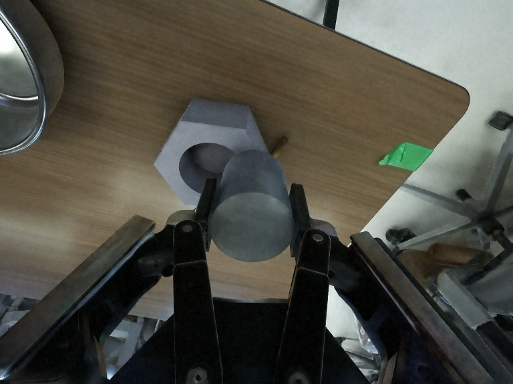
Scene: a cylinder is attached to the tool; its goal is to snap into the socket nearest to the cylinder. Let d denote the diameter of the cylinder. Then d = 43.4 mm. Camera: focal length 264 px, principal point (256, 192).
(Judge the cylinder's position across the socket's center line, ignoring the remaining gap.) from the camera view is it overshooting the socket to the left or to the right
to the right
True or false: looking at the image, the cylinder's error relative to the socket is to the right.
True
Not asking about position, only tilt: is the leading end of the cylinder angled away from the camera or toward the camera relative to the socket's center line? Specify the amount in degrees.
Away, 11°
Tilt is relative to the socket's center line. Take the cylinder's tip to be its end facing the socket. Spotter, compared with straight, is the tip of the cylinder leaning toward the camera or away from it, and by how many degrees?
Away from the camera, 11°
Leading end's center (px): (253, 178)
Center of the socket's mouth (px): (211, 171)
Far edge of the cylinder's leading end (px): (248, 204)
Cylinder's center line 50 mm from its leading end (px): (252, 217)
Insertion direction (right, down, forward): [0.01, -0.63, 0.77]
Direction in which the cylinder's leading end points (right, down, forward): [0.00, -0.47, 0.88]
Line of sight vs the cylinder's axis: 25°
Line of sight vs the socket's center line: 36°
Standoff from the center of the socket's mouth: 6 mm
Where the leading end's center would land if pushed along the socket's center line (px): (253, 173)
